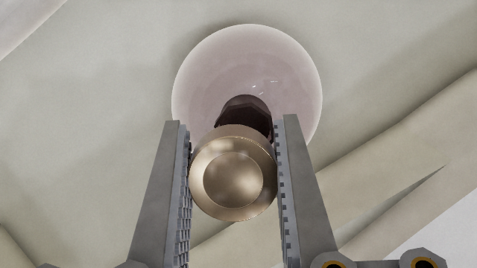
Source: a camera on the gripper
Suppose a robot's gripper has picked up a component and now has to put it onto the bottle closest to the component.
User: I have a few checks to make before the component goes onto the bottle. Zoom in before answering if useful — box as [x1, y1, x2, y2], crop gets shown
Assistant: [130, 80, 310, 260]
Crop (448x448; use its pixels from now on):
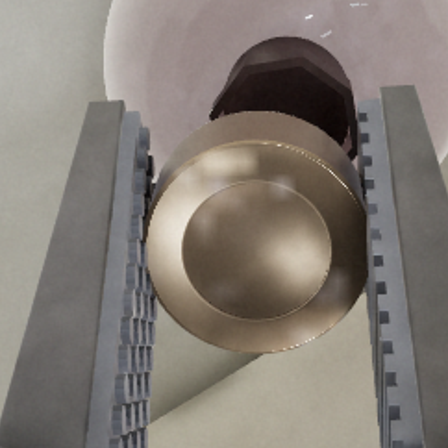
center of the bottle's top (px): (285, 131)
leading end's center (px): (259, 211)
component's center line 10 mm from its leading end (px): (257, 238)
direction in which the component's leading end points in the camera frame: [0.01, -0.29, 0.96]

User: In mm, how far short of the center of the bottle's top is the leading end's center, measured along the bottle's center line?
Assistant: Hard to tell from nearly end-on: about 7 to 27 mm. A look from the side would help.
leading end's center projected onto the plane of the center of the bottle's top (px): (264, 171)

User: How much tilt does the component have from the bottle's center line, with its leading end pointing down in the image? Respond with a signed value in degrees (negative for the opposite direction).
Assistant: -4

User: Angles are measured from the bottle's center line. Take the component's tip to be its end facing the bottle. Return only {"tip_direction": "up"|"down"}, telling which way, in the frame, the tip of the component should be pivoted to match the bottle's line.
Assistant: {"tip_direction": "down"}

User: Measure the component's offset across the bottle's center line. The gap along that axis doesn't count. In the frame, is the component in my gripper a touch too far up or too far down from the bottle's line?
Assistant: down
